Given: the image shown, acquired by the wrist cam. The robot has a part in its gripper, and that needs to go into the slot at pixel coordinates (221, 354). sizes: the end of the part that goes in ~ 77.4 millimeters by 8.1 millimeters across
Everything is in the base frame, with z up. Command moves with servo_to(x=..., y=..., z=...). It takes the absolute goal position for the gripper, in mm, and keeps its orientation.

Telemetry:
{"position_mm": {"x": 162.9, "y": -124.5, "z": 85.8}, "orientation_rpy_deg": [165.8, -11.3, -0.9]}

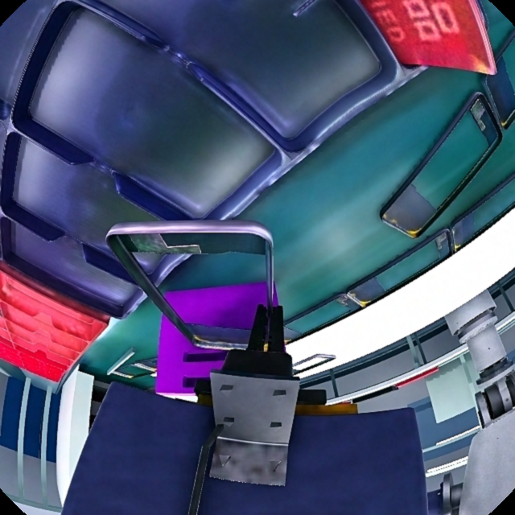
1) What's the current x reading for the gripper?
162.9
